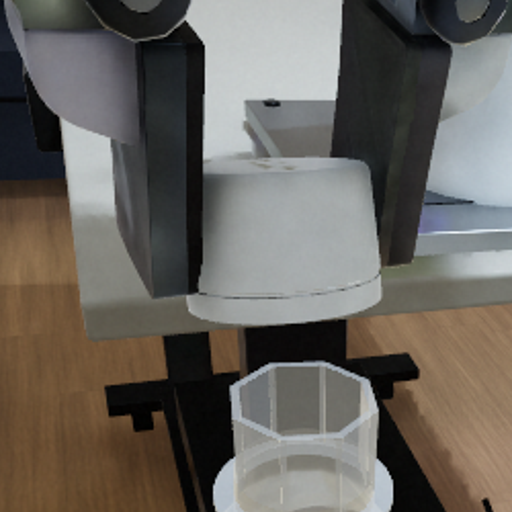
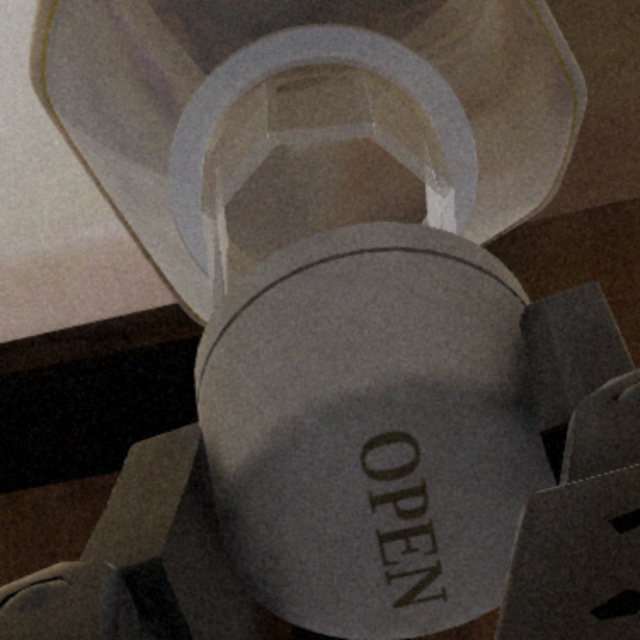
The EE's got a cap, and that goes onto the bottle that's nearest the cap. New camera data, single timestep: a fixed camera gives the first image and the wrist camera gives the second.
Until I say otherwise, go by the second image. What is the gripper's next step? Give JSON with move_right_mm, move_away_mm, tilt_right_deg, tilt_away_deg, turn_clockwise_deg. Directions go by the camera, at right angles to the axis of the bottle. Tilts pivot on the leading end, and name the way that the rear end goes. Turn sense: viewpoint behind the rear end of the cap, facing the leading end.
{"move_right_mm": -1.9, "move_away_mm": -5.4, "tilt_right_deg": -3, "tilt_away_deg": -14, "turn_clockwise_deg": 0}
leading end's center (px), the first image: (286, 301)
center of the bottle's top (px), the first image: (304, 398)
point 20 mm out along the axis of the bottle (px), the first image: (303, 290)
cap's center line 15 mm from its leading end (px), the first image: (276, 206)
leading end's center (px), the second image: (366, 366)
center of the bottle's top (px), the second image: (330, 249)
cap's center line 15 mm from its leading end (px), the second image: (391, 476)
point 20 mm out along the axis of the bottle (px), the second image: (341, 334)
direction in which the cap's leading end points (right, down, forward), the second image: [-0.11, -0.67, 0.74]
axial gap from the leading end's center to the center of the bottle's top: 16 mm
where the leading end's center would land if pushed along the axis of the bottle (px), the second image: (356, 298)
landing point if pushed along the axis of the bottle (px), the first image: (288, 382)
